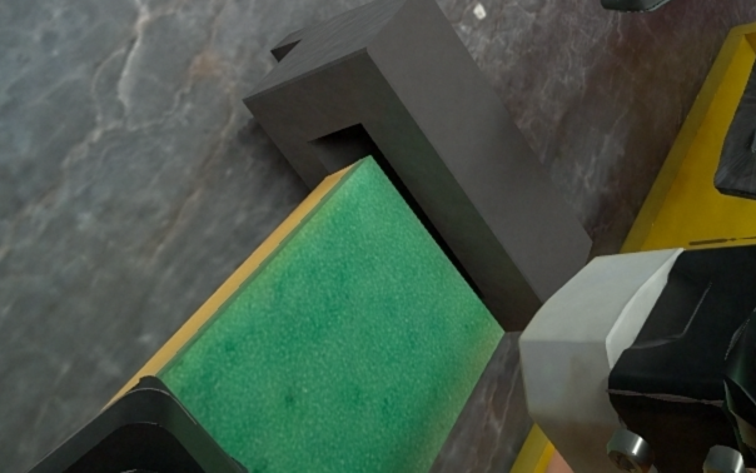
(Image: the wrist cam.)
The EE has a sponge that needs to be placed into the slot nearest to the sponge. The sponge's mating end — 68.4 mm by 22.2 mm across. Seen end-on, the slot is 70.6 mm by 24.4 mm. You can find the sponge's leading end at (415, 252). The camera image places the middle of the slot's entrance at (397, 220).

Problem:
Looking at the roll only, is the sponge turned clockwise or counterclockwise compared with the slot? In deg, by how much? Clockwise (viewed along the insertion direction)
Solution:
7.0° counterclockwise
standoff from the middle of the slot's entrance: 5 mm

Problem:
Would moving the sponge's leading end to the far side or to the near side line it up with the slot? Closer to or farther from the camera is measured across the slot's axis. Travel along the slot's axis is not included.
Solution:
near side

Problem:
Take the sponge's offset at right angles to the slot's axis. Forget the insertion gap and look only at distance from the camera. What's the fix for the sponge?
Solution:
Move it toward the camera.
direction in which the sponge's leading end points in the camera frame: [0.50, -0.49, 0.71]

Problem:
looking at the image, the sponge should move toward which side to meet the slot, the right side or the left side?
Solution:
the left side

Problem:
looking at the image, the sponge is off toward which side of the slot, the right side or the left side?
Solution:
the right side
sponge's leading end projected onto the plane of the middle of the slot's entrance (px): (421, 241)
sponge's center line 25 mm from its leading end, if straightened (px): (379, 315)
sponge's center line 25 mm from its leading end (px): (372, 310)

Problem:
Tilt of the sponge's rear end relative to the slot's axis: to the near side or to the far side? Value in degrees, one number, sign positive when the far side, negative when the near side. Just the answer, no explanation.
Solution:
-0.4
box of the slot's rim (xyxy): [305, 122, 487, 304]
